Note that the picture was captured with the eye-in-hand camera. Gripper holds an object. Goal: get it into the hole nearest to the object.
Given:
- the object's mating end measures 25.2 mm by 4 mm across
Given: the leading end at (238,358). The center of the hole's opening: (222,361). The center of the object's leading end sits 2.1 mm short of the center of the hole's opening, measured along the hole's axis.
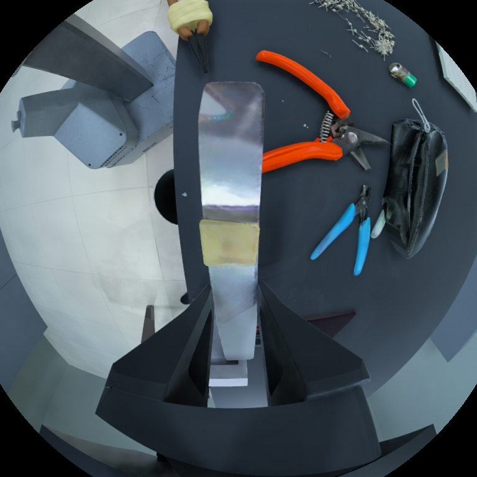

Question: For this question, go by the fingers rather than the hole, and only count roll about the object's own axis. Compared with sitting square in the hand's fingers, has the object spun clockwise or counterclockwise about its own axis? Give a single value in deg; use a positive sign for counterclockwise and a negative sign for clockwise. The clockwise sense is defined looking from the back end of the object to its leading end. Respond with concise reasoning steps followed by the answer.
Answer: Across its leading end, its midline runs from (226,358) to (251,358)
Square in the fingers, that would run from (226,358) to (251,358)
So it's rolled about 0°
Answer: 0
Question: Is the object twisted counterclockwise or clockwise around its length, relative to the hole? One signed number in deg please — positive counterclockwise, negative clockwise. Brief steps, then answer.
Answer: Across its leading end, its midline runs from (226,358) to (251,358)
Matched to the hole, that would run from (226,358) to (251,357)
So it's rolled about 1° clockwise
Answer: -1
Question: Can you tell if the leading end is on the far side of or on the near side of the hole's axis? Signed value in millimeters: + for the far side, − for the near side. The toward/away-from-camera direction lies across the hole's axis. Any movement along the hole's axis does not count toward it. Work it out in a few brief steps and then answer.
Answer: Leading end at (238,358), hole at (222,361)
Gap along the axis ≈ 2.1 mm
Pushed straight in, it lands at (238,359)
Its miss has a component of 0.7 px to the far side
Scale that way ≈ 0.92 px/mm
Offset = 0.7 / 0.92 = 0.8 mm
Answer: 0.8
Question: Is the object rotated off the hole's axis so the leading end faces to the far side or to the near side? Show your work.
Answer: If it were straight, the object would be seen about 30° from end-on
It's seen about 27° from end-on
Its back end leans 30 - 27 = 3° to the near side, so its leading end points to the far side
Answer: Far side
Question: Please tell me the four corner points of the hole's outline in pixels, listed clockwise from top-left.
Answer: (206,358), (238,358), (238,364), (206,364)
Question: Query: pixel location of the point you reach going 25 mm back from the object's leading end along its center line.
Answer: (238,345)
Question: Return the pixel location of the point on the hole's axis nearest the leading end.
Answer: (222,360)
